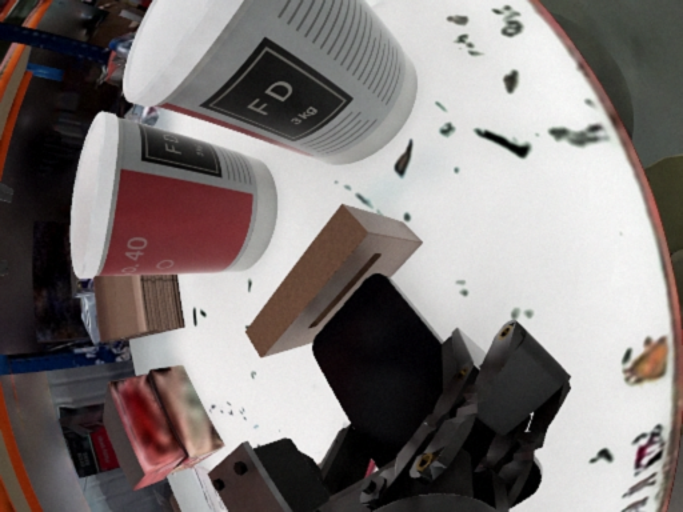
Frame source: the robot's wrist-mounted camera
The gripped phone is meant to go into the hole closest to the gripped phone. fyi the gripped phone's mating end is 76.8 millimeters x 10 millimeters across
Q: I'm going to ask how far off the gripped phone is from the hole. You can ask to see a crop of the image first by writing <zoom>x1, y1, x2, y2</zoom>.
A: <zoom>230, 240, 480, 490</zoom>
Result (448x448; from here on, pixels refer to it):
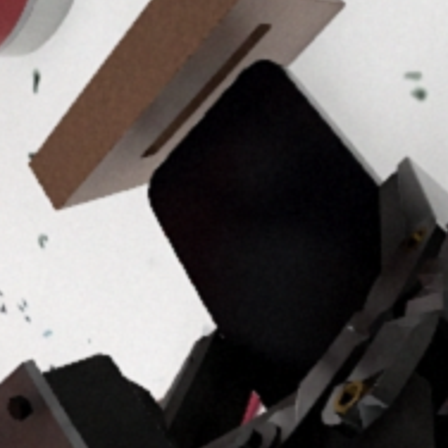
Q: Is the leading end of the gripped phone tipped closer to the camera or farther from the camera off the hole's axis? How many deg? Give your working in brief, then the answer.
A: If it were straight, the gripped phone would be seen about 74° from end-on
It's seen about 58° from end-on
Its tail end leans 74 - 58 = 16° closer to the camera, so its leading end points farther from the camera
Answer: farther, 16 deg
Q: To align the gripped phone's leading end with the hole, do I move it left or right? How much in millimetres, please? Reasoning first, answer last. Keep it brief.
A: Leading end at (204, 122), hole at (202, 96)
Gap along the axis ≈ 8.9 mm
Pushed straight in, it lands at (190, 104)
Its miss has a component of 14.6 px left
Scale that way ≈ 2.59 px/mm
Offset = 14.6 / 2.59 = 5.6 mm
Answer: right, 5.6 mm
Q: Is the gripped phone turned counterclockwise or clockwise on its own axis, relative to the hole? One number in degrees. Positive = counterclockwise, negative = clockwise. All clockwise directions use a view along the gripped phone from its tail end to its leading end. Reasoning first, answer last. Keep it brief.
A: Across its leading end, its midline runs from (155, 176) to (258, 61)
Matched to the hole, that would run from (160, 176) to (253, 59)
So it's rolled about 5° clockwise
Answer: -5
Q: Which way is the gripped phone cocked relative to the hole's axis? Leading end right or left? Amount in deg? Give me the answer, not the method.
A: right, 4 deg
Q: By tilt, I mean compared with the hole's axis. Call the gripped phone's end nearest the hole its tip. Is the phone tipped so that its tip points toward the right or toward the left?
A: Its tip points toward the right.
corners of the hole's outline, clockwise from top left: (260, 23), (274, 24), (155, 154), (138, 159)
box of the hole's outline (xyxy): [138, 23, 274, 159]
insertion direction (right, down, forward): [-0.58, -0.70, 0.41]
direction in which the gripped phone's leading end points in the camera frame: [-0.45, -0.61, 0.65]
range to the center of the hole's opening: 21.7 cm
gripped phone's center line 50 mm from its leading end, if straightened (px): (285, 226)
